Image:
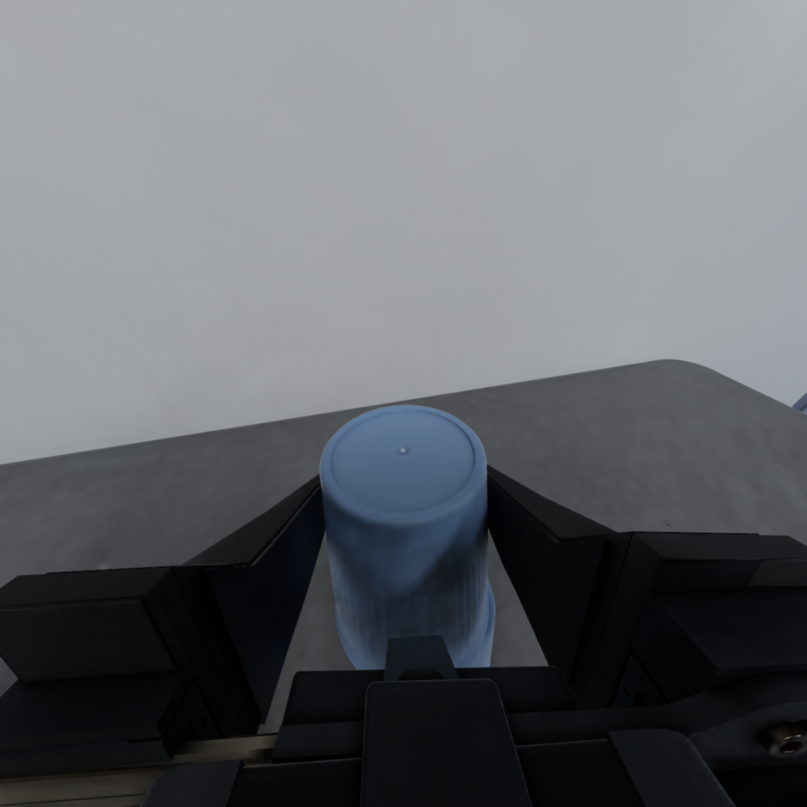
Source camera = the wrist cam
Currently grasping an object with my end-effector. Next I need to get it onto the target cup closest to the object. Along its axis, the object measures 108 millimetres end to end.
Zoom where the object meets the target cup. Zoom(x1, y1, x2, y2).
zoom(200, 360, 600, 760)
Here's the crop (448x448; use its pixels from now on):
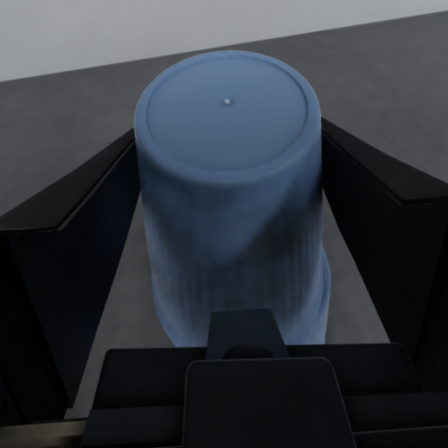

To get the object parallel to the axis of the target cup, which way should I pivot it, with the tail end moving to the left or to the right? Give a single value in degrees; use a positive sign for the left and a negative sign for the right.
-1

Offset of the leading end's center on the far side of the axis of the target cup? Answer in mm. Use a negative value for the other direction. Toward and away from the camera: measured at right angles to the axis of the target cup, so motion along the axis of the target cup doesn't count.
-4

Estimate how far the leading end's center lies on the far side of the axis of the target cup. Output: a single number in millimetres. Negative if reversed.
-4

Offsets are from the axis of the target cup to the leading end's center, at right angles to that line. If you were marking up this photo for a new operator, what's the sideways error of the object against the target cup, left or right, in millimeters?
Left, 20 mm

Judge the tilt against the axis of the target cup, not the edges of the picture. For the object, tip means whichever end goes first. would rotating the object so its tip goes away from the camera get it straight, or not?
yes

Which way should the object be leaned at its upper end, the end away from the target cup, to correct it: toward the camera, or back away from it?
Toward the camera
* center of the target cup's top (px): x=275, y=264
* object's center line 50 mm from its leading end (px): x=233, y=202
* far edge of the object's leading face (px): x=244, y=181
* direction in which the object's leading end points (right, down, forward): [0.04, 0.83, 0.56]
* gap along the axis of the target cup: 12 mm
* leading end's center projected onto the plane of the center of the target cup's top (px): x=236, y=266
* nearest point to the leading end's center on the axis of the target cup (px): x=276, y=255
